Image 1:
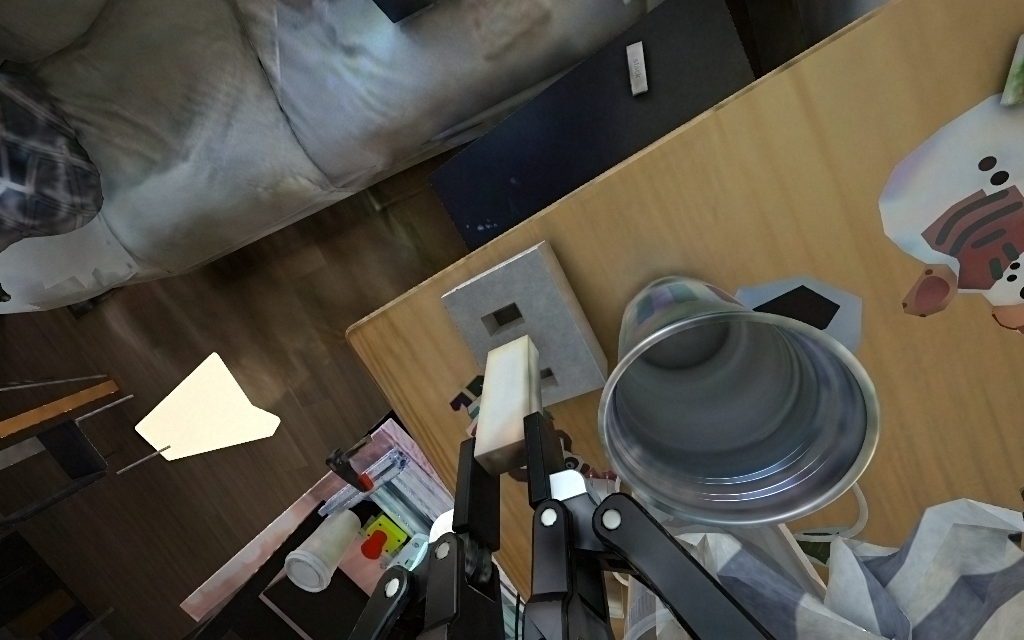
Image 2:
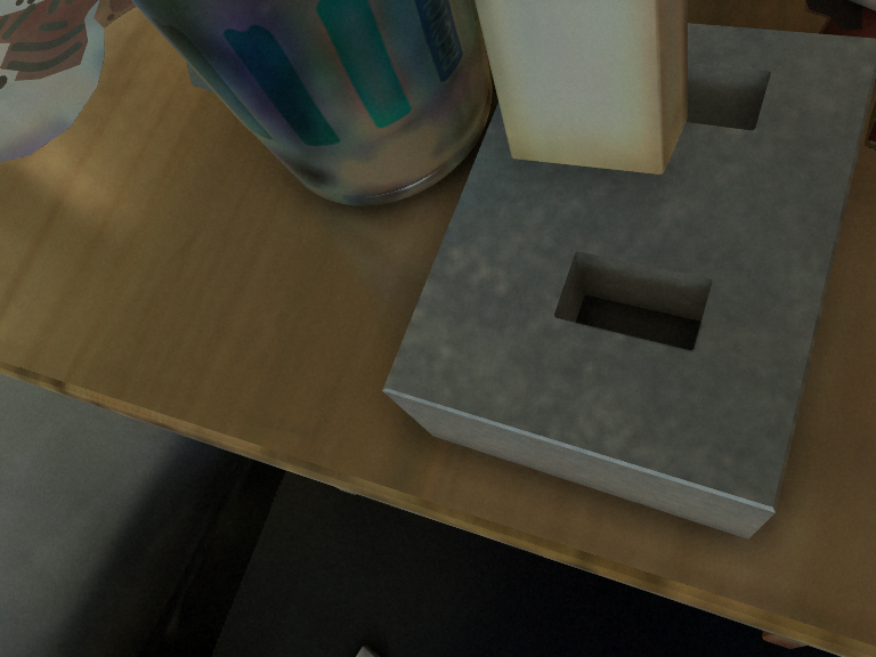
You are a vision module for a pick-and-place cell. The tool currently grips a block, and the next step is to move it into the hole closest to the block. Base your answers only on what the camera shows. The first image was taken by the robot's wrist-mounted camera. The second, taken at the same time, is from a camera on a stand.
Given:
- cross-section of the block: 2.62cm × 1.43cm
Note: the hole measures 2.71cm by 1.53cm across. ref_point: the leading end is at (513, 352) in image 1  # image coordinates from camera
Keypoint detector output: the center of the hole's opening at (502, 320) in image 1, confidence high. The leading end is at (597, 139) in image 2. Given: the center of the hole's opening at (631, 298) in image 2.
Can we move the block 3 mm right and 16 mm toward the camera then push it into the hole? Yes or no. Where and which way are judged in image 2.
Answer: No. Tilt the block's back end 16° toward the camera, pivoting on its leading end. Then make that move, and guide it straight in.
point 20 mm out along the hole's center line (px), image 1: (493, 330)
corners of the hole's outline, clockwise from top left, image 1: (480, 318), (514, 301), (525, 322), (491, 337)
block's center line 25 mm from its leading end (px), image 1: (512, 379)
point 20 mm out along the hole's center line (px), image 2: (628, 250)
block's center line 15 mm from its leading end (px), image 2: (588, 61)
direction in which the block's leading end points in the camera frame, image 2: [0.26, 0.61, 0.75]
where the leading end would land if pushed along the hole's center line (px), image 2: (607, 227)
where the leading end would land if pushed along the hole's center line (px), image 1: (524, 333)
